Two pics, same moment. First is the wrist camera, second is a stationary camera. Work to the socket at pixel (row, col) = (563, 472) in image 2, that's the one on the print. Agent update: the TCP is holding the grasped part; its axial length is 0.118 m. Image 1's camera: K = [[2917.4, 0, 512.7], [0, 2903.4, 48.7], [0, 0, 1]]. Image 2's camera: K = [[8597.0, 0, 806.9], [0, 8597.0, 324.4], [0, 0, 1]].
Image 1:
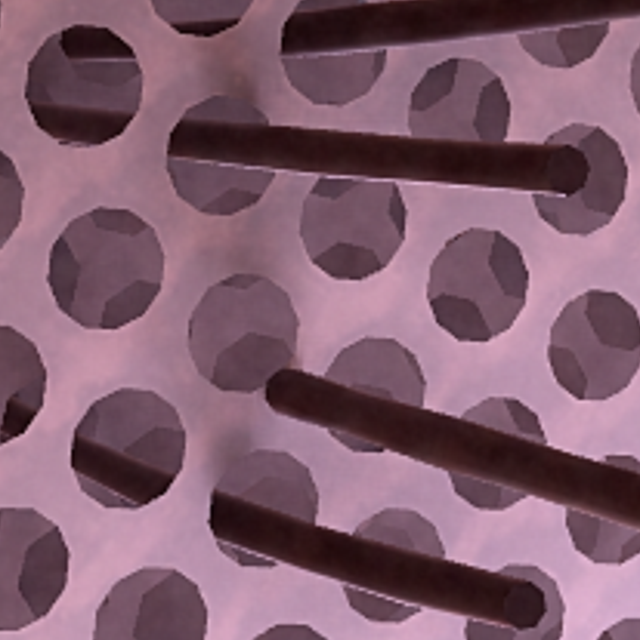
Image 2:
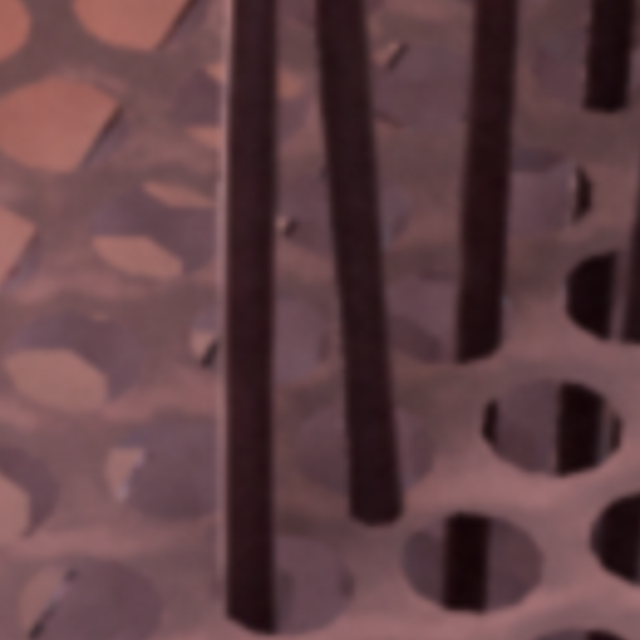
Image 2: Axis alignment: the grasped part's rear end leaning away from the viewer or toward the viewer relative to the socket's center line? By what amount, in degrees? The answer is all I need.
away, 5 deg
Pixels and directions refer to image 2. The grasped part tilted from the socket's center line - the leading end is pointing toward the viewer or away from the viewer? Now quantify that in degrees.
toward, 5 deg
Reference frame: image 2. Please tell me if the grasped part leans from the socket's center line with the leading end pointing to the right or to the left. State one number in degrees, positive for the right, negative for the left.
+5
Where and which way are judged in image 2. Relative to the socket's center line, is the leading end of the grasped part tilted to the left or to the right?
right
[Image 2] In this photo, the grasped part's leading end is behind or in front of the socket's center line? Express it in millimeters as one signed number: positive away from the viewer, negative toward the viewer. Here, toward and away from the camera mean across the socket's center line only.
+3.7
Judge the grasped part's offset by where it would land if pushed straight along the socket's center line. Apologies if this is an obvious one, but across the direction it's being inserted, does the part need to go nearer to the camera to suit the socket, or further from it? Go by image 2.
nearer
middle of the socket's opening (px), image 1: (372, 395)
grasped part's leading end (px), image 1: (287, 391)
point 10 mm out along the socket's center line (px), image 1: (442, 414)
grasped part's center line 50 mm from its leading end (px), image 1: (599, 485)
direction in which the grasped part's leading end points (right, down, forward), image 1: [-0.39, 0.01, 0.92]
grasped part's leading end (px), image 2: (376, 508)
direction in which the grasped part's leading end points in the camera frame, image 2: [0.03, 0.79, 0.61]
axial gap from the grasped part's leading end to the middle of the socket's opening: 0.3 mm
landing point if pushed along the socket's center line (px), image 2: (376, 512)
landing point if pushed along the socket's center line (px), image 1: (285, 391)
